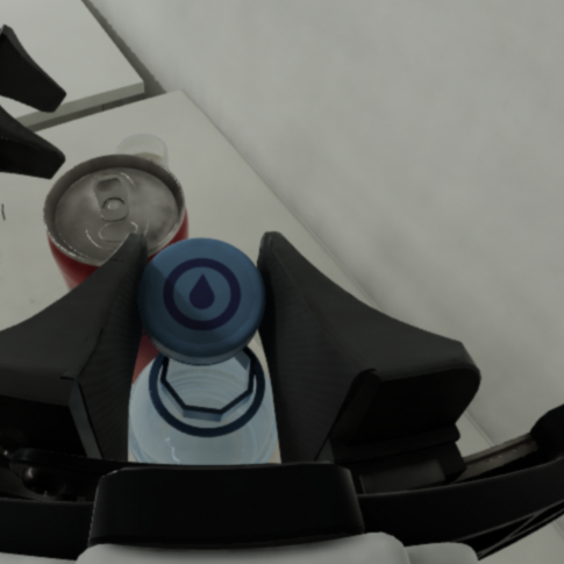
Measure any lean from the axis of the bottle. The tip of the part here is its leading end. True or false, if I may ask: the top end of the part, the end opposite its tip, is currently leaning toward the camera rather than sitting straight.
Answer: True
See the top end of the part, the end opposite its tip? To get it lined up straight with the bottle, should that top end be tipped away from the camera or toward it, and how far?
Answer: Away from the camera, 11.0 degrees.
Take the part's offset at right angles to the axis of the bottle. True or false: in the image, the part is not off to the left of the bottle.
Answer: False
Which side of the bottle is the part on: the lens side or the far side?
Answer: the far side
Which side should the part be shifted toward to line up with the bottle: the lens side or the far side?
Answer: the lens side
